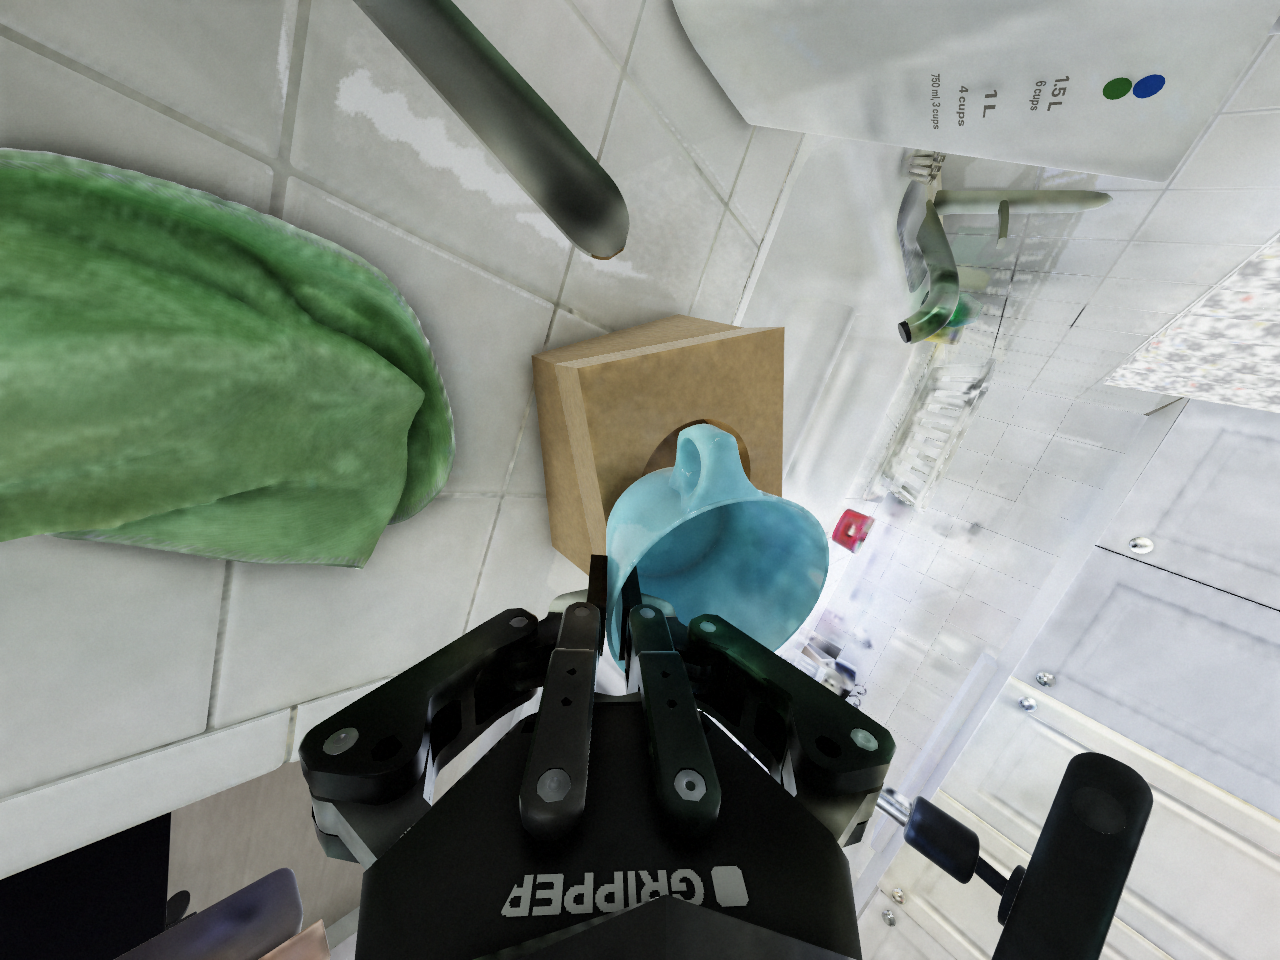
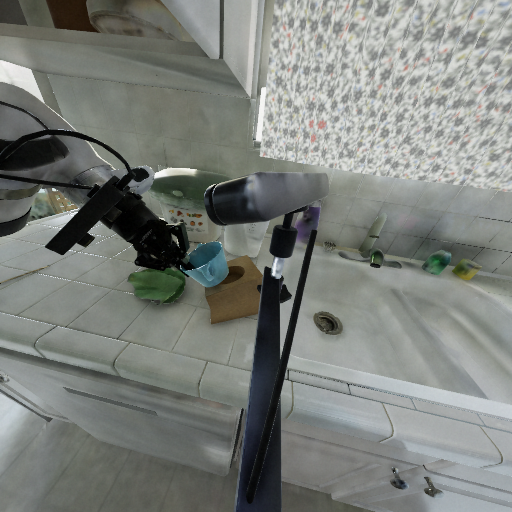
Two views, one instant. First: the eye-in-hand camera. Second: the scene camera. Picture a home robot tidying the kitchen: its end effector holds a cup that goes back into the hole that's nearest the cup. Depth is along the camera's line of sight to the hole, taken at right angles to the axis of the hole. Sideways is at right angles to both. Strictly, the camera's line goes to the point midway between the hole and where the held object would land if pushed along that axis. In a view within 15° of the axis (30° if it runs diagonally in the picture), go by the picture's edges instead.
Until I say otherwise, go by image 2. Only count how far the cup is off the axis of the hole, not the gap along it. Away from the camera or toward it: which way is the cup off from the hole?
toward
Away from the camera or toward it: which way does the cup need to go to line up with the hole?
away
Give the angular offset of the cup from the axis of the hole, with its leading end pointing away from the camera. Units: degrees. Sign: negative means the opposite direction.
6
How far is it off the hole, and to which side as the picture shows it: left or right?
29.0 mm to the left
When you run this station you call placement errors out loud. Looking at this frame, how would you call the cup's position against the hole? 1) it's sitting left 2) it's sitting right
1
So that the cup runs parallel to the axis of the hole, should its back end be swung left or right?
Right
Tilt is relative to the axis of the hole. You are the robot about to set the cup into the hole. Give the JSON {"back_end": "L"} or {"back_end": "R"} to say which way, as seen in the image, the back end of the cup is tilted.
{"back_end": "L"}
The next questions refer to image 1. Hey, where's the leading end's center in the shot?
(666, 522)
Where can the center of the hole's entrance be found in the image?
(698, 489)
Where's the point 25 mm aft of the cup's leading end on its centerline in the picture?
(685, 549)
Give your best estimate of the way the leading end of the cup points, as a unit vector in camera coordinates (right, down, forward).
[-0.31, -0.44, 0.84]
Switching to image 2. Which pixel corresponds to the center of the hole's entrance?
(228, 274)
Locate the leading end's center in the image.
(215, 276)
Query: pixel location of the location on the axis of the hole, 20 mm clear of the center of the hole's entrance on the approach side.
(226, 267)
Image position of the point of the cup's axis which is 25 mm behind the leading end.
(210, 268)
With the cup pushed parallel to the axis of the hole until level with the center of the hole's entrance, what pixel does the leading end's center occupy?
(217, 279)
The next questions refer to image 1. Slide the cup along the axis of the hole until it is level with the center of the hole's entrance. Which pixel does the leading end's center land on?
(657, 515)
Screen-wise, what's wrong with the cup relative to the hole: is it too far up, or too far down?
It's too far down on the screen.
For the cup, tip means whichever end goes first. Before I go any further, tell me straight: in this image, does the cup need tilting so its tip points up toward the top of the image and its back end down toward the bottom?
No
